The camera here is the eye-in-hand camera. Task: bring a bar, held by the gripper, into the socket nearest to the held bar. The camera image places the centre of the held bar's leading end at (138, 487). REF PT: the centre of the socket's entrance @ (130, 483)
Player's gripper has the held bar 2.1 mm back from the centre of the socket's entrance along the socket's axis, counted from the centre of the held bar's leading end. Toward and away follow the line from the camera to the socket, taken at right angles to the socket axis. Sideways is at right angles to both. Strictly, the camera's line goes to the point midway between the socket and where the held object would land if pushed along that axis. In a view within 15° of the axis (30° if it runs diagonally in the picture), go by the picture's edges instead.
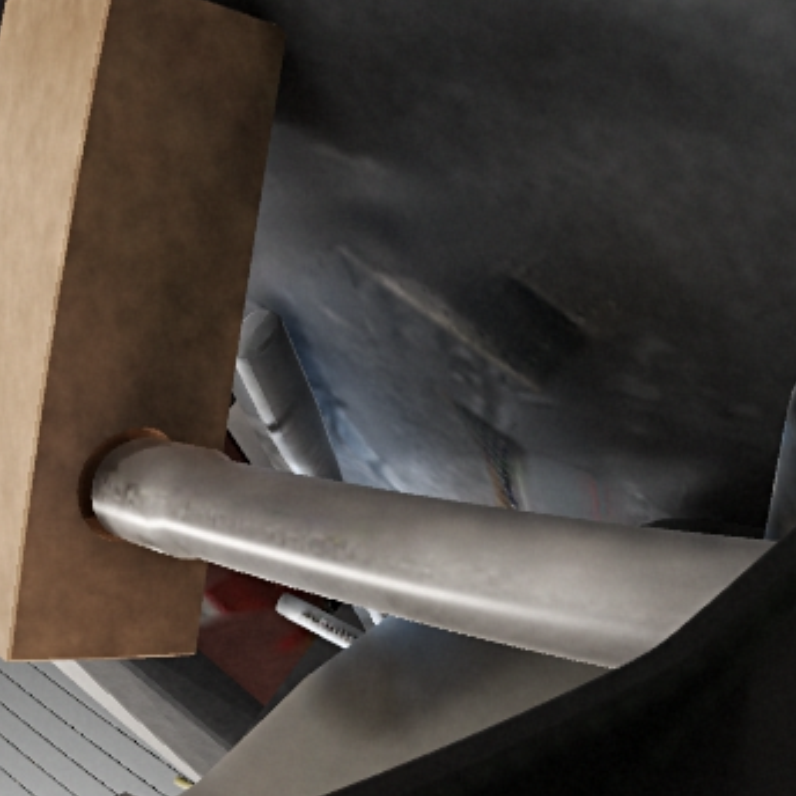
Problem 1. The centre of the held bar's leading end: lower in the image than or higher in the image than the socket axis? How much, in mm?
0 mm
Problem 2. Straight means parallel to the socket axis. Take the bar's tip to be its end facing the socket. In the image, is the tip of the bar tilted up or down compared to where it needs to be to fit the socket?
down
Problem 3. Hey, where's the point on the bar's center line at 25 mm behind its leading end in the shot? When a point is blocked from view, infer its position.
(253, 515)
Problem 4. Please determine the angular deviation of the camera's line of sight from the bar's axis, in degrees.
32°
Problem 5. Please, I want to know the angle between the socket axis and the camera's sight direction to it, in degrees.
34°
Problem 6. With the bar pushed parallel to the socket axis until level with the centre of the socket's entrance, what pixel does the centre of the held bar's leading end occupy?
(130, 483)
